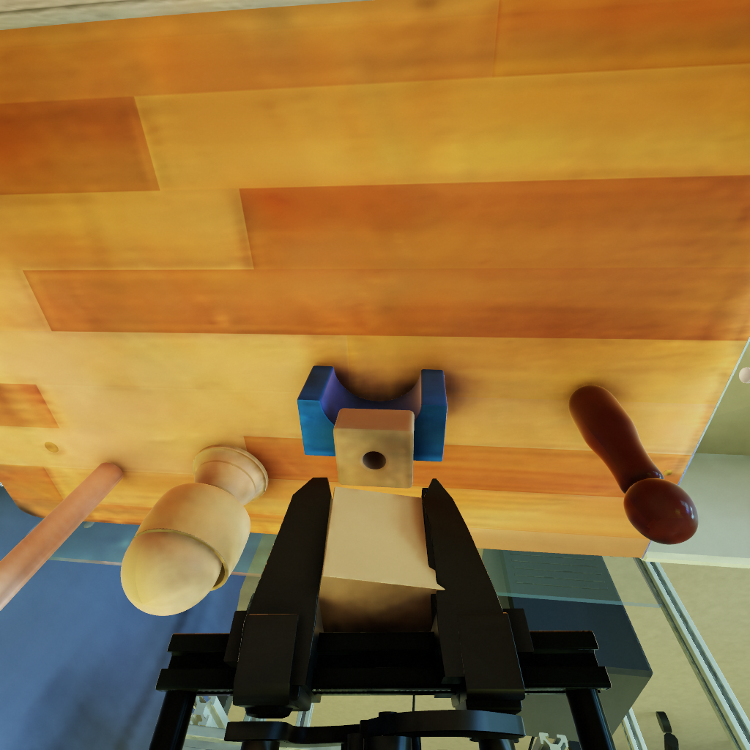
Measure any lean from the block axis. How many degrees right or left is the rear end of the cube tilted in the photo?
5° right.

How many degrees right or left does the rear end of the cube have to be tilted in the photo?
5° left.

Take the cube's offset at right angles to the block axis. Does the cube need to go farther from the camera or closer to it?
Farther from the camera, by 2.2 mm.

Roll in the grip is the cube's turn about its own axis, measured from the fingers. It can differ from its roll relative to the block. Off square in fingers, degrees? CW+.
+11°

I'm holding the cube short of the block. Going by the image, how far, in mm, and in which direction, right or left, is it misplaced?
3.9 mm, right

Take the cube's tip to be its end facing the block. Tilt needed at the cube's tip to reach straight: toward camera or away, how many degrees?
Toward, 3°

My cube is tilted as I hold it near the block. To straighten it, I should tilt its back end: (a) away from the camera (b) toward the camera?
a

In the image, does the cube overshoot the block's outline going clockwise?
Yes.

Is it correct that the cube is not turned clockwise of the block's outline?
No

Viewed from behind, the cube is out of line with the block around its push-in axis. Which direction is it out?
Clockwise
